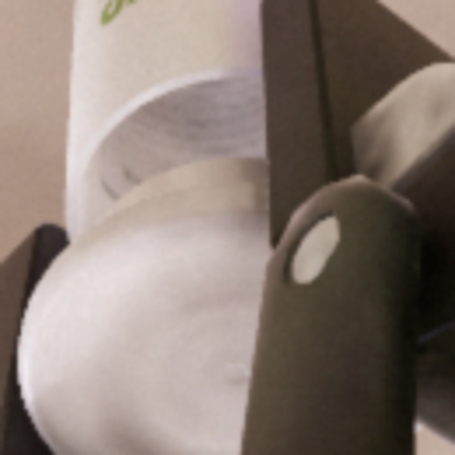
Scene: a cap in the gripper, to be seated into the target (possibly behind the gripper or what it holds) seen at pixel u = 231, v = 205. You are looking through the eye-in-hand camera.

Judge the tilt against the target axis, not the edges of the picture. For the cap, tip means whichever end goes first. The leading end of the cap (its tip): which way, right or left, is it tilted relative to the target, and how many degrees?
Right, 4°

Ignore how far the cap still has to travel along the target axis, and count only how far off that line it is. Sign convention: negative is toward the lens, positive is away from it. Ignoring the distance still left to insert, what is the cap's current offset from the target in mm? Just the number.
3.5

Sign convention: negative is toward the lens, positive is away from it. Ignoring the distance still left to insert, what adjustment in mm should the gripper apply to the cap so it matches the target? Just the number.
-3.5
